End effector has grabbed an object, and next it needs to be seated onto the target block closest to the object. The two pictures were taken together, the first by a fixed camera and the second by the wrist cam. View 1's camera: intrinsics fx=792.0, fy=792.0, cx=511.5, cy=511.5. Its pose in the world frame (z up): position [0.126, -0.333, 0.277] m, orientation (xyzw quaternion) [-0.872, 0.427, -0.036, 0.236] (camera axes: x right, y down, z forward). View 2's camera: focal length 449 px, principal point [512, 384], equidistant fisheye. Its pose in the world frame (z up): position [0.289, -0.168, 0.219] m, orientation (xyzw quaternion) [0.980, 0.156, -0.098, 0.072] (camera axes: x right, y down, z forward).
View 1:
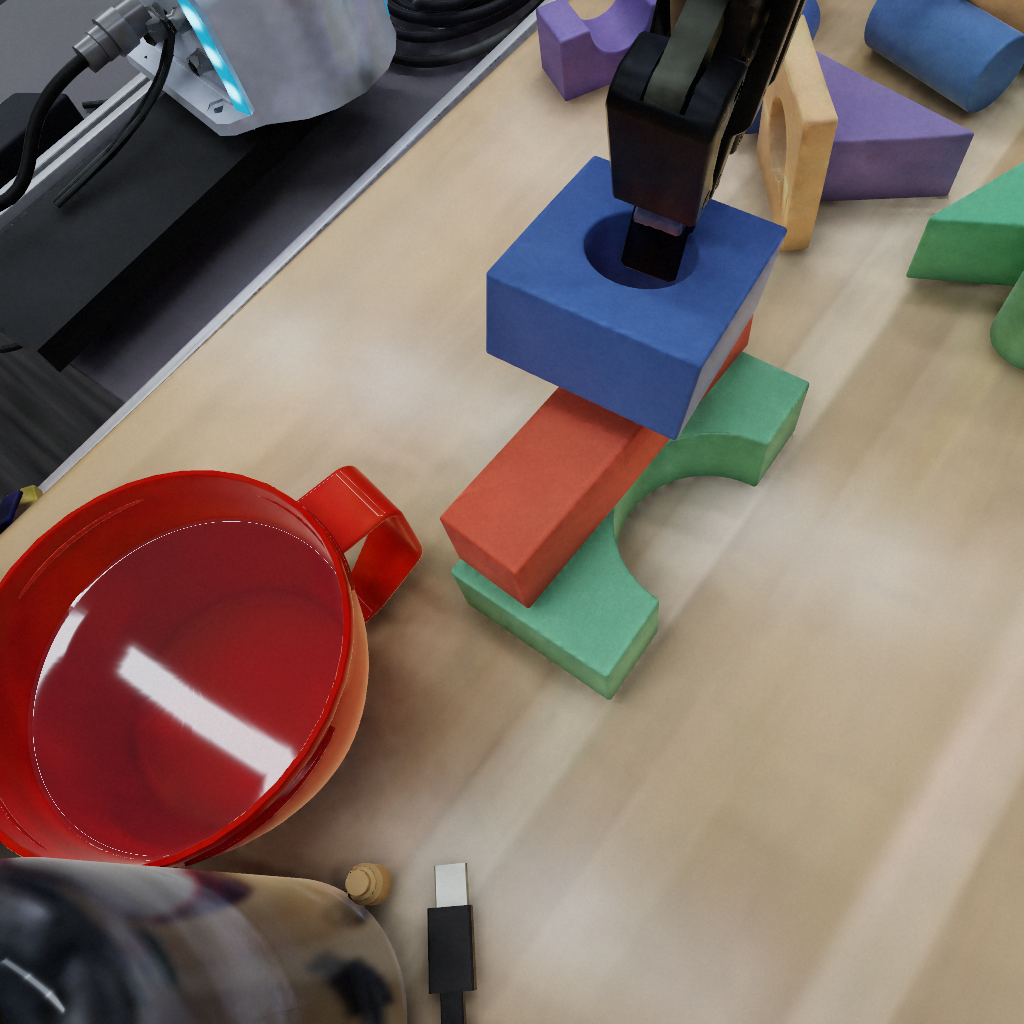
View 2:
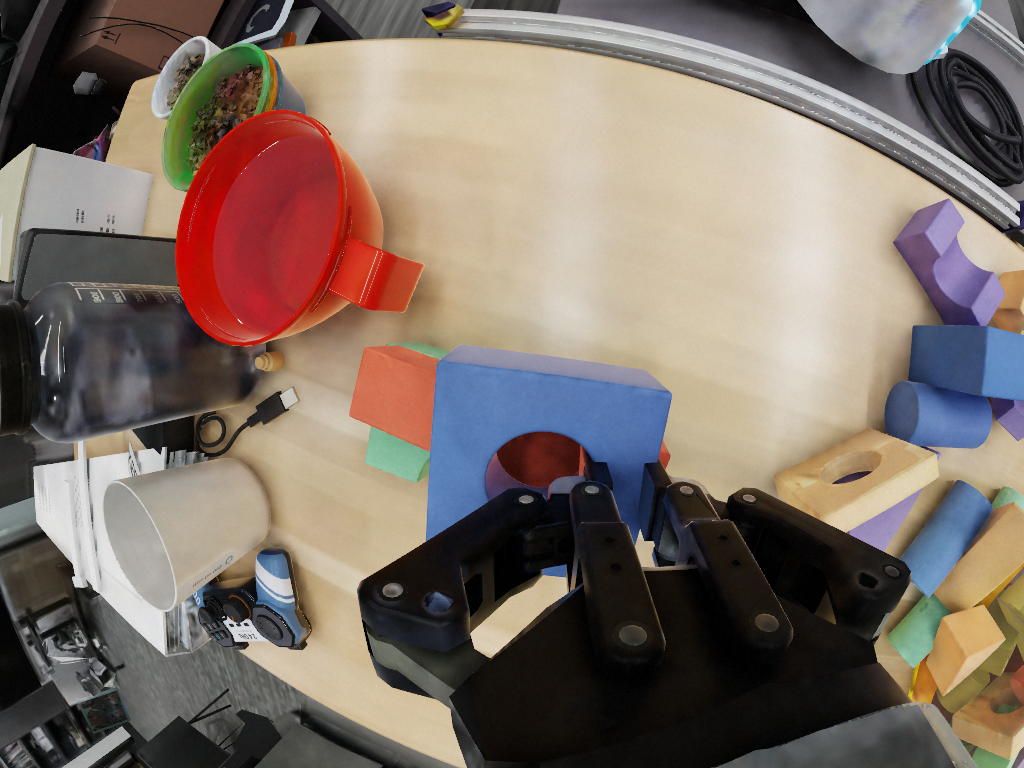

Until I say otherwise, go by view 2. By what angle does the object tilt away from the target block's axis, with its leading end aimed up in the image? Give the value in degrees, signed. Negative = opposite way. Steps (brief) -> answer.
Leading end at [541, 445]
30 mm back along its center line: [541, 477]
If it were straight, that would be at [527, 466]
The difference has a component of 10.5 px down in the image
At about 2.75 px/mm, that's 10.5 / 2.75 = 3.8 mm
Its back end leans asin(3.8 / 30) = 7° that way, so its leading end points up in the image
Answer: 7
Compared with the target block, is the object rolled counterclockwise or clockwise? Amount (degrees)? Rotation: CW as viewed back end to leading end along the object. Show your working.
Across its leading end, its midline runs from [449, 433] to [630, 456]
Matched to the target block, that would run from [452, 419] to [626, 469]
So it's rolled about 9° counterclockwise
Answer: counterclockwise, 9°
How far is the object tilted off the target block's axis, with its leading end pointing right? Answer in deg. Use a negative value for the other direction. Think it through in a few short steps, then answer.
Leading end at [541, 445]
30 mm back along its center line: [541, 477]
If it were straight, that would be at [527, 466]
The difference has a component of 13.5 px right
At about 2.87 px/mm, that's 13.5 / 2.87 = 4.7 mm
Its back end leans asin(4.7 / 30) = 9° that way, so its leading end points left
Answer: -9
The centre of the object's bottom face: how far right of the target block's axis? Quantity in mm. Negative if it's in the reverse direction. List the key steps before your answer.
Leading end at [541, 445], target block at [496, 437]
Gap along the axis ≈ 11.4 mm
Pushed straight on, it lands at [545, 439]
Its miss has a component of 49.0 px right
Scale that way ≈ 2.25 px/mm
Offset = 49.0 / 2.25 = 21.8 mm
Answer: 21.8
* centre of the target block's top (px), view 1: [607, 395]
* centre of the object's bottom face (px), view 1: [624, 330]
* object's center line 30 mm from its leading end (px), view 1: [639, 265]
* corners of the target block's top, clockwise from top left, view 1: [681, 245], [762, 284], [518, 574], [437, 516]
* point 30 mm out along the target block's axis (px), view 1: [604, 344]
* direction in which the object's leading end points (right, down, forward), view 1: [-0.04, 0.53, 0.85]
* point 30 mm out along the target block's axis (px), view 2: [476, 455]
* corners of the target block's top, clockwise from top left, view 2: [363, 346], [672, 455], [640, 530], [346, 418]
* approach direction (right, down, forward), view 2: [0.21, -0.11, 0.97]
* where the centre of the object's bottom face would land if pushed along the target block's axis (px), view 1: [625, 349]
